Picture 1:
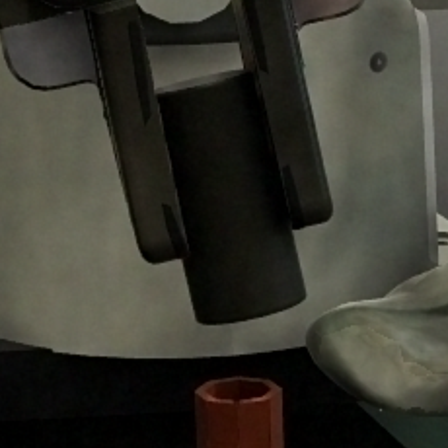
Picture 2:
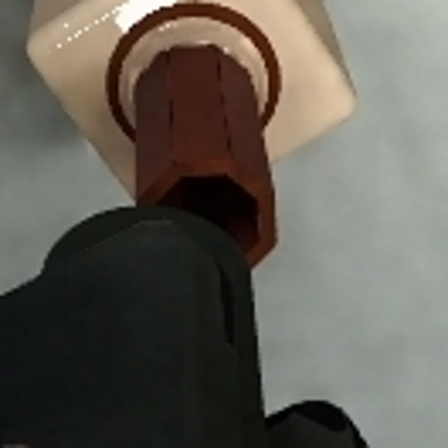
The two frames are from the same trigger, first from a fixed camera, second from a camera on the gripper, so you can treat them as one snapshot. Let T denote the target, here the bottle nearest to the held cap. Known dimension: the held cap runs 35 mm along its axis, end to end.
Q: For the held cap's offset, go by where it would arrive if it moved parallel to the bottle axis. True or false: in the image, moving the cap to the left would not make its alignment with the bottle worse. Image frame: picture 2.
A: False
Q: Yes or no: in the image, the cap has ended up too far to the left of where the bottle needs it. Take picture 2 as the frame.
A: Yes
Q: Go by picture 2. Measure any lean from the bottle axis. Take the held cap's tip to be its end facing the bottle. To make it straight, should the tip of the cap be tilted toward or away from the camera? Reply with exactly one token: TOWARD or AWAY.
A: AWAY
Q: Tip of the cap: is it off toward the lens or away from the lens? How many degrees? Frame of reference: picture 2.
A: Toward the lens, 12°
